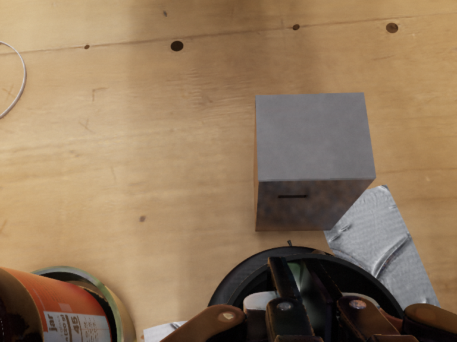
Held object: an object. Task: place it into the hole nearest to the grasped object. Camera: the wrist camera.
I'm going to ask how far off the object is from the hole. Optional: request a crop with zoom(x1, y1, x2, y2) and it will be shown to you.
zoom(220, 160, 350, 290)
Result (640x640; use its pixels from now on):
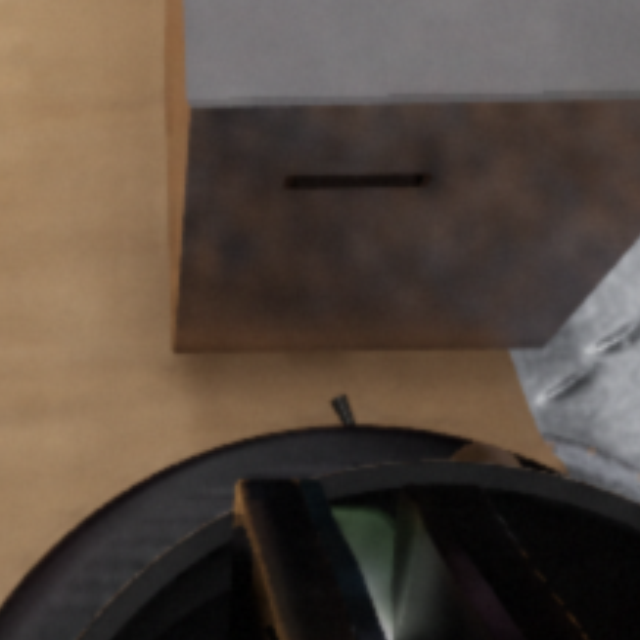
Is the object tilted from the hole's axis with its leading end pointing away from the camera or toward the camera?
Toward
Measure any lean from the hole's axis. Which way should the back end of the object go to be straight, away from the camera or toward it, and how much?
Toward the camera, 8.3 degrees.
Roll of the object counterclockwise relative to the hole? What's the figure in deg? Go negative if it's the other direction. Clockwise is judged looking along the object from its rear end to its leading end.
-3.3
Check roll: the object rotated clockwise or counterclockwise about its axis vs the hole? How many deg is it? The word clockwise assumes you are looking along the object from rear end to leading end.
3.3° clockwise
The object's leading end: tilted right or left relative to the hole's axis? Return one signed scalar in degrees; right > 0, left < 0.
1.4
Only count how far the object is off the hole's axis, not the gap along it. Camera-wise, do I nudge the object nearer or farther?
nearer
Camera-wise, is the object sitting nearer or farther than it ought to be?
farther
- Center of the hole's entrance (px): (357,181)
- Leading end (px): (342,505)
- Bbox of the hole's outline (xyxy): [290, 174, 425, 188]
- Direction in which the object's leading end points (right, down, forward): [0.00, -0.98, 0.22]
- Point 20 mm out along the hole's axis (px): (371,402)
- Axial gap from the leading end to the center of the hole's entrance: 27.9 mm
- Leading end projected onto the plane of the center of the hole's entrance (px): (325,198)
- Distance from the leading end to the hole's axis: 5.8 mm
